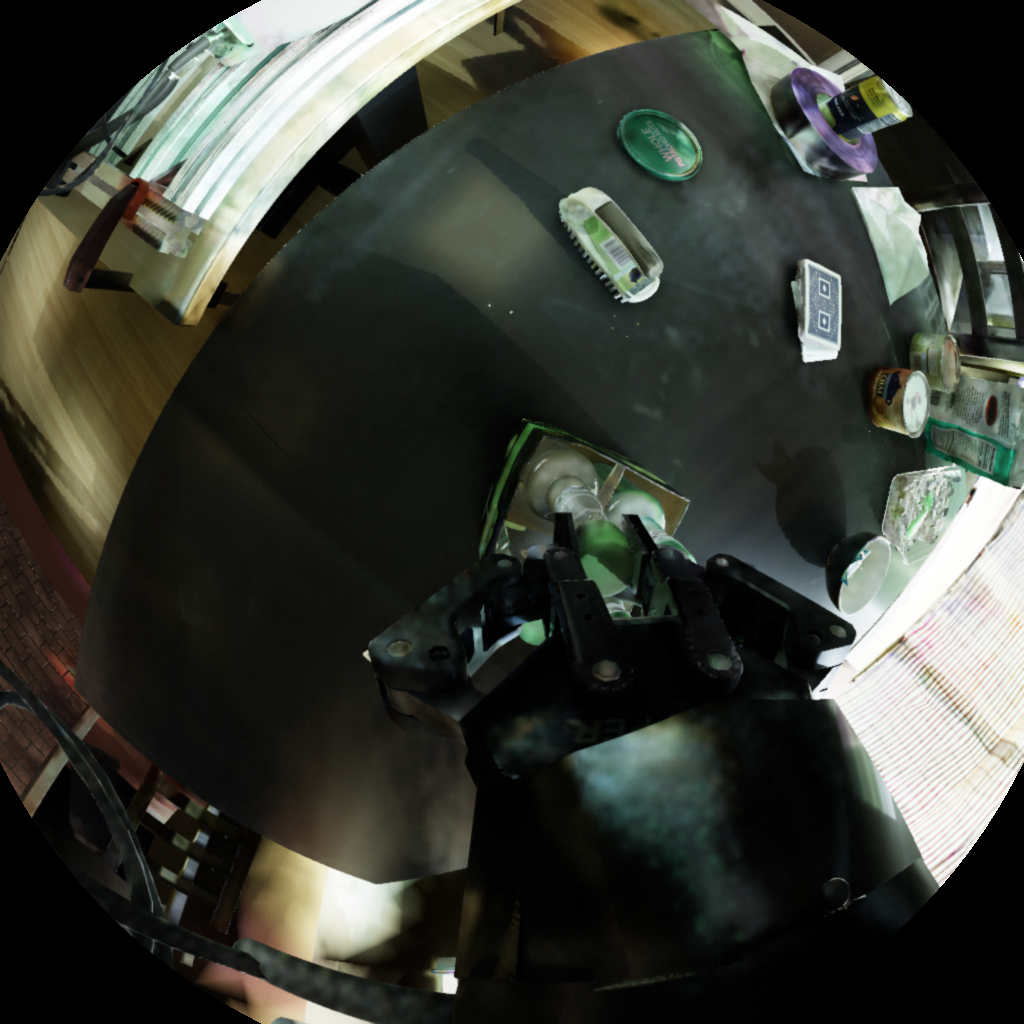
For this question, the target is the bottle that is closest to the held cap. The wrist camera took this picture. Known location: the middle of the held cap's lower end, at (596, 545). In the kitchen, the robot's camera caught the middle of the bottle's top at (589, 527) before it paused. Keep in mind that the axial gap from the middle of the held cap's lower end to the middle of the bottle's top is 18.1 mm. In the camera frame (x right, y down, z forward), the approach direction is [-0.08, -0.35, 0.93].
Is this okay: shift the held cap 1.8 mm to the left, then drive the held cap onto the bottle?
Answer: No. That move goes the wrong way. Tilt the held cap's back end 8 degrees to the right, pivoting on its leading end. Move the held cap 1.8 mm to the right. Then push it straight on.
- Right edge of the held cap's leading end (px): (624, 545)
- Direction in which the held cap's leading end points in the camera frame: [0.05, -0.37, 0.93]
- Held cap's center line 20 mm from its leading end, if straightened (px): (610, 567)
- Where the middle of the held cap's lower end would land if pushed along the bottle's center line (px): (586, 529)
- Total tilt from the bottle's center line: 8 degrees
